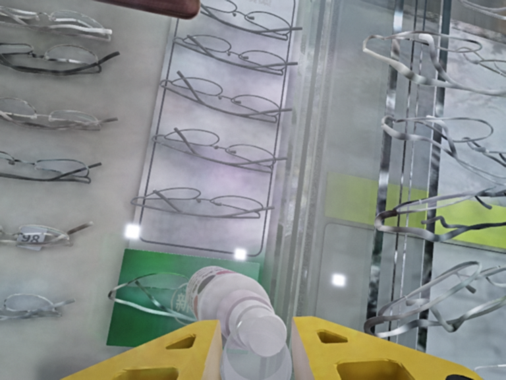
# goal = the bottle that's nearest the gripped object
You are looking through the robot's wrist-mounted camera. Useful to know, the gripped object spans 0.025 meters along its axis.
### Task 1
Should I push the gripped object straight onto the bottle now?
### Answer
Not yet. Tilt the gripped object's tail end 14° to the right and 5° toward the bottom of the picture, pivoting on its leading end. Shift the gripped object 5 mm to the right and 2 mm toward the top of the picture. Then push it straight on.
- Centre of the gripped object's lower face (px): (255, 348)
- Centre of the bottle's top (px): (267, 335)
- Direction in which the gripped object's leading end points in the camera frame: [0.01, 0.22, 0.98]
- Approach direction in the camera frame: [-0.23, 0.13, 0.96]
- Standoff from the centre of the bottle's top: 6 mm
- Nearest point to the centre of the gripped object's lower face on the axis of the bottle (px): (272, 340)
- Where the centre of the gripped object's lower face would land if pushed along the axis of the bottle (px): (251, 343)
